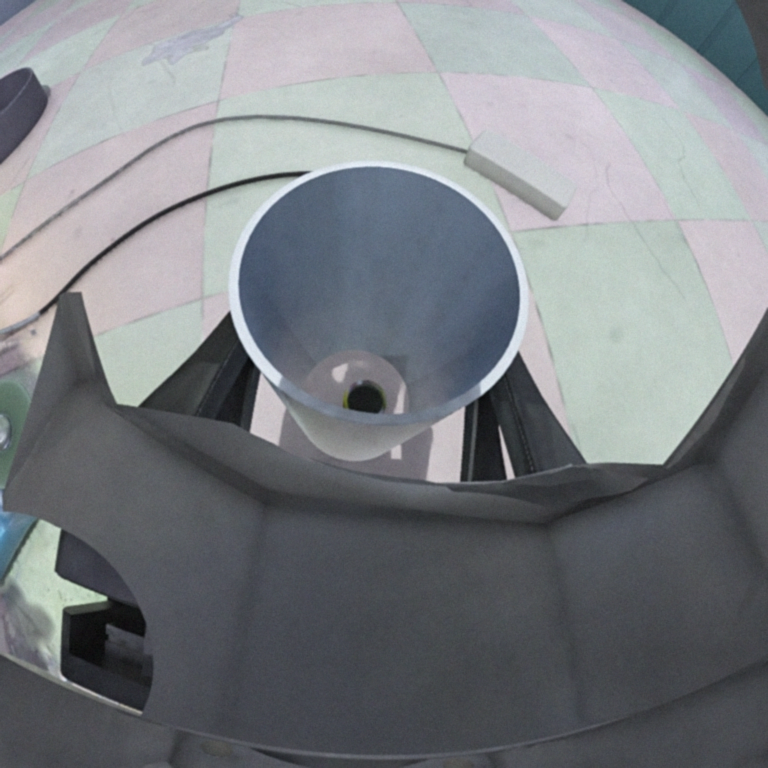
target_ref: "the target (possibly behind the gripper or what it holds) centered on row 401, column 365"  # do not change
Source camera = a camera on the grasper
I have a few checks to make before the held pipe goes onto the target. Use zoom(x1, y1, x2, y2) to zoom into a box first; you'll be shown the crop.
zoom(270, 300, 470, 500)
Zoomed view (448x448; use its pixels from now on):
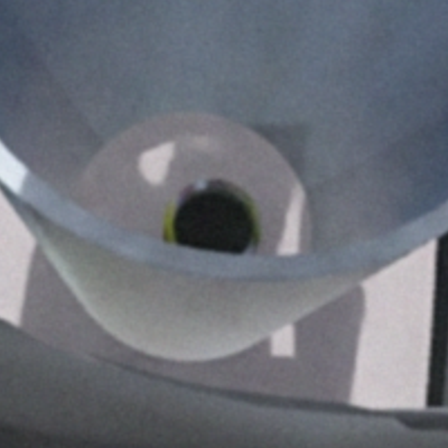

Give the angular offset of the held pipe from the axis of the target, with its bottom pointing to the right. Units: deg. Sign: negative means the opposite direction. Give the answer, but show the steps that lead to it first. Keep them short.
Bottom at (190,229)
50 mm back along its center line: (202,173)
If it were straight, that would be at (199,173)
The difference has a component of 2.5 px to the right
At about 5.77 px/mm, that's 2.5 / 5.77 = 0.4 mm
Its back end leans asin(0.4 / 50) = 0° that way
Answer: 0
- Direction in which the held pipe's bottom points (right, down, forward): [-0.11, 0.24, 0.96]
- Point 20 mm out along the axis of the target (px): (218,207)

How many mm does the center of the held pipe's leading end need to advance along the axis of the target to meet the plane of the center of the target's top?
Hard to tell when looking along the axis: roughly 0 to 7 mm. A look from the side would help.
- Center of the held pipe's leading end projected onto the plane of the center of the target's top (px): (189,230)
